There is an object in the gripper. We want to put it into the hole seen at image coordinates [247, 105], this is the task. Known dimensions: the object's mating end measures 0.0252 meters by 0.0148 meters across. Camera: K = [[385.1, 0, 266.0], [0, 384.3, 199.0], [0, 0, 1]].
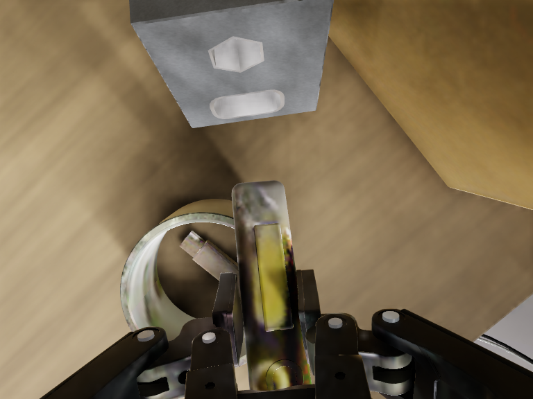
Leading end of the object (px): [257, 183]
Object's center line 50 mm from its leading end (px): [269, 289]
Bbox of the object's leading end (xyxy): [233, 178, 280, 189]
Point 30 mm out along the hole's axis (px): [255, 168]
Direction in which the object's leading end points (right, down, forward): [-0.11, -0.94, 0.32]
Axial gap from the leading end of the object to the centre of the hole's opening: 31 mm
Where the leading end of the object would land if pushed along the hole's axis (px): [249, 124]
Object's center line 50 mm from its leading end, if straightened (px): [270, 289]
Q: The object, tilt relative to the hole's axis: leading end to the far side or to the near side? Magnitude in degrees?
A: Far side, 5°
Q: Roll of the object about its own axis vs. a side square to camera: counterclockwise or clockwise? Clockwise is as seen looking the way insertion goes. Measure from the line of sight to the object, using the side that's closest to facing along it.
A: Clockwise
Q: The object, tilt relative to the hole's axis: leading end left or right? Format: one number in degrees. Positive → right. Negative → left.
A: 1
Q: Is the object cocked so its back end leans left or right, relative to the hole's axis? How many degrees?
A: Left, 1°
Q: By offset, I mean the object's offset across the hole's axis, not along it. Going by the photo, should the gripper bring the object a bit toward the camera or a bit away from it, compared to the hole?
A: A bit toward the camera, 20 mm.
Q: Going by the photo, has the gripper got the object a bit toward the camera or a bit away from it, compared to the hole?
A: A bit away from the camera, 20 mm.
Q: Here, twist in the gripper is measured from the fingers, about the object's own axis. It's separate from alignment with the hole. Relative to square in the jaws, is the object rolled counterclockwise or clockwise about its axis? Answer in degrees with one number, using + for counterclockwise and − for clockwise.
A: -8
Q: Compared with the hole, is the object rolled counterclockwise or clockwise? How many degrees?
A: Clockwise, 8°
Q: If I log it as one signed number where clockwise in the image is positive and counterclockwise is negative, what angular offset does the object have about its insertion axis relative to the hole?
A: 8°
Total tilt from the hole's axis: 5°
